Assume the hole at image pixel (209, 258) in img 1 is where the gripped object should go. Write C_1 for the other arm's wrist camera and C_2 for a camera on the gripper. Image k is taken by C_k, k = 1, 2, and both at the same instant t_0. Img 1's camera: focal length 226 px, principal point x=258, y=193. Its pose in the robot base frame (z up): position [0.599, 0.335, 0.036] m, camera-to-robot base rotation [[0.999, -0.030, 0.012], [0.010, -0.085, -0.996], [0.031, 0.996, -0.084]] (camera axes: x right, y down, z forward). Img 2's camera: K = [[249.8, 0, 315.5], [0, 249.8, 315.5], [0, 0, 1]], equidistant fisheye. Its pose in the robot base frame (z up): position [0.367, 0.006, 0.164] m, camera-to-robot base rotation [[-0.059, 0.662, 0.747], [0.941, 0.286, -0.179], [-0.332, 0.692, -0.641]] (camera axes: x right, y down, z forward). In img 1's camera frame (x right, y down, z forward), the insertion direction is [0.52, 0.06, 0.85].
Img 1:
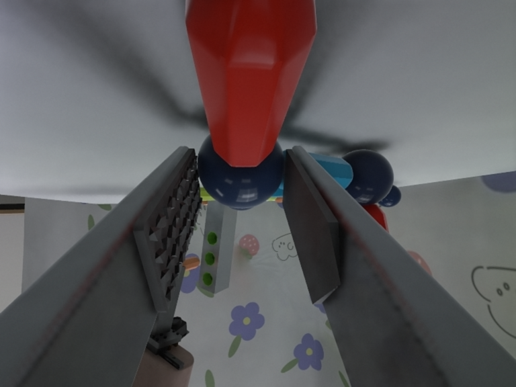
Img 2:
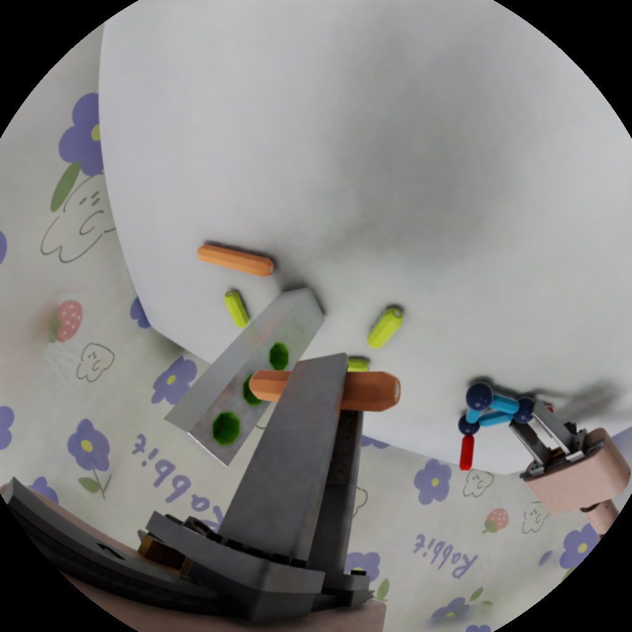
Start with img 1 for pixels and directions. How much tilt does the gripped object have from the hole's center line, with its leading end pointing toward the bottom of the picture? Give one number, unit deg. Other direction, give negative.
0
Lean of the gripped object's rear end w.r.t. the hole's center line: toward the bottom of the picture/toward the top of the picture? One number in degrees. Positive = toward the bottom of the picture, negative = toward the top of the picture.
0
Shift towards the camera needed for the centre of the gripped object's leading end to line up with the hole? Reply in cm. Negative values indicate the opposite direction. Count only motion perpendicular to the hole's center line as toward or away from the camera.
1.36
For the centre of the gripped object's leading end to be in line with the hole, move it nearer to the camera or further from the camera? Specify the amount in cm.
1.36 cm nearer
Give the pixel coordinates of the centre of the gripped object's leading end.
x=197, y=261
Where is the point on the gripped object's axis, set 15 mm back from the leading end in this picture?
x=190, y=263
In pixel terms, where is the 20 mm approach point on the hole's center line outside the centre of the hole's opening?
x=200, y=261
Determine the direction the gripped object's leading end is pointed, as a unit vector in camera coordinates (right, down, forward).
[0.52, 0.06, 0.85]
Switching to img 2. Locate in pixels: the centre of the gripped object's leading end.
x=255, y=383
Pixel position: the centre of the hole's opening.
x=255, y=389
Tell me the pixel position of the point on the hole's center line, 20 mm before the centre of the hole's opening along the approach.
x=276, y=392
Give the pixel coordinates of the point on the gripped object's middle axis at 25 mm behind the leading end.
x=287, y=386
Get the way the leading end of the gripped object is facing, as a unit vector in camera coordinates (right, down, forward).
[-0.83, 0.11, 0.55]
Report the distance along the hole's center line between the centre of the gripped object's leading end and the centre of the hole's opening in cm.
1.39 cm
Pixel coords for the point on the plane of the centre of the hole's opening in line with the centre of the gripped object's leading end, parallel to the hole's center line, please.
x=241, y=381
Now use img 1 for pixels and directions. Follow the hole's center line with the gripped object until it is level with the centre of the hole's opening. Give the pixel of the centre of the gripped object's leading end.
x=203, y=259
